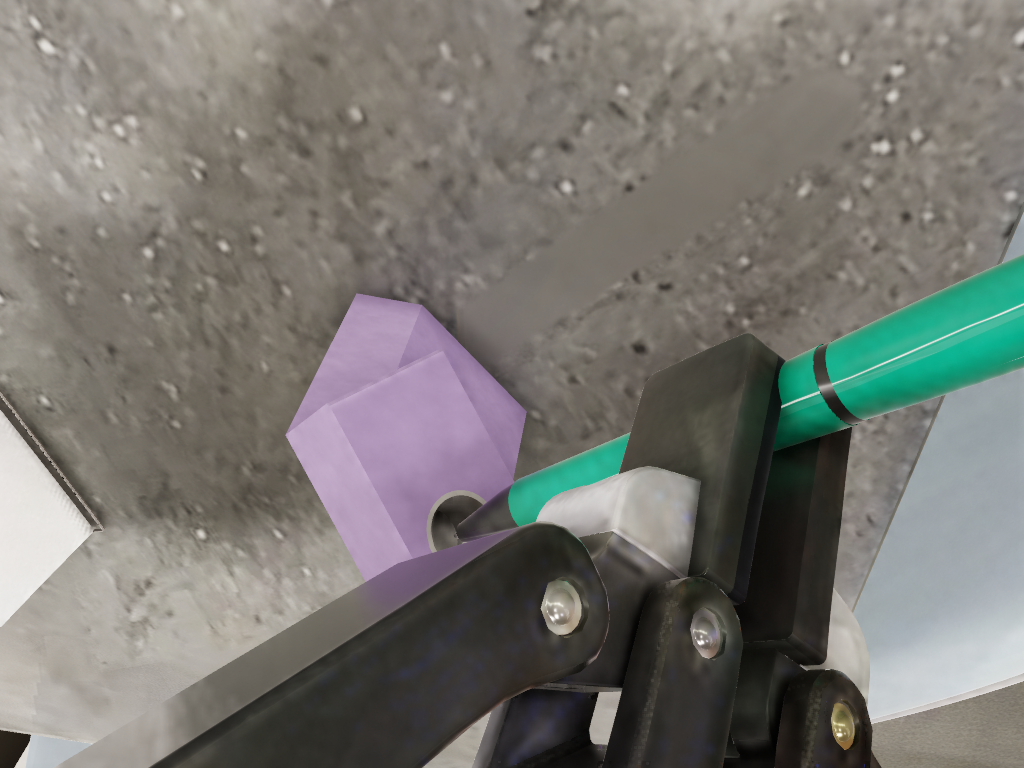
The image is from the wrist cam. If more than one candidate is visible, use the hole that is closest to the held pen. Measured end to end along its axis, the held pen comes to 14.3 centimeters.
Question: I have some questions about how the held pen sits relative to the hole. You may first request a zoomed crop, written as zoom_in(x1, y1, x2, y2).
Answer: zoom_in(390, 410, 580, 600)
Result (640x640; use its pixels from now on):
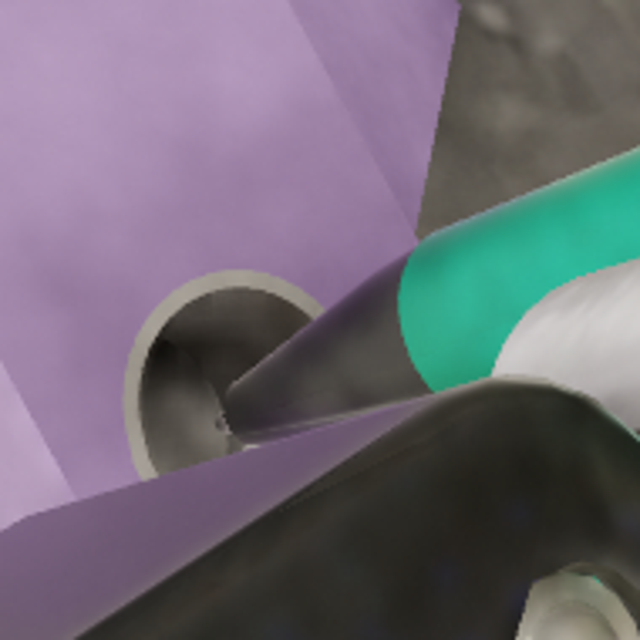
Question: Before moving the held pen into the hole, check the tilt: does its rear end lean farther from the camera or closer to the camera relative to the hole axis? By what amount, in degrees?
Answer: Farther, 10.0°
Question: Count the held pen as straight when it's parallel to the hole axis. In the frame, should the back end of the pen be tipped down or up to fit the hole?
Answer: down
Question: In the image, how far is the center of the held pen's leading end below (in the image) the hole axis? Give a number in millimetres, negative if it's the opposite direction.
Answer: 0.5
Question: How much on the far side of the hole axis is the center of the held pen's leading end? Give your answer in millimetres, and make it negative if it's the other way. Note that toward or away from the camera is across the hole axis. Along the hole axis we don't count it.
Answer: -2.7
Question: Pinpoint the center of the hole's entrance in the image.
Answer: [245, 408]
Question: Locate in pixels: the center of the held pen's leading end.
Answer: [221, 423]
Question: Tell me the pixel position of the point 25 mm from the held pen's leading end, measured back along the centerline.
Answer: [485, 319]
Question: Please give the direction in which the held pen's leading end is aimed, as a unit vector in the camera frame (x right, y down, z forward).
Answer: [-0.62, 0.35, 0.70]
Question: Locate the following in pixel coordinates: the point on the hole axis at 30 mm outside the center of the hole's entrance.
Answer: [504, 336]
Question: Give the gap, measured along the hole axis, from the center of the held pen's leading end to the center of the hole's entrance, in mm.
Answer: 1.7 mm
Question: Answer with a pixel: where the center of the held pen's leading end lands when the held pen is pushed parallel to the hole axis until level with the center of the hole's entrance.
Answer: [209, 427]
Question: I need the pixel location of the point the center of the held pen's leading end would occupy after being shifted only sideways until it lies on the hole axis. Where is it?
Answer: [258, 405]
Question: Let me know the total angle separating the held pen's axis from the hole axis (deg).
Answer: 10.7°
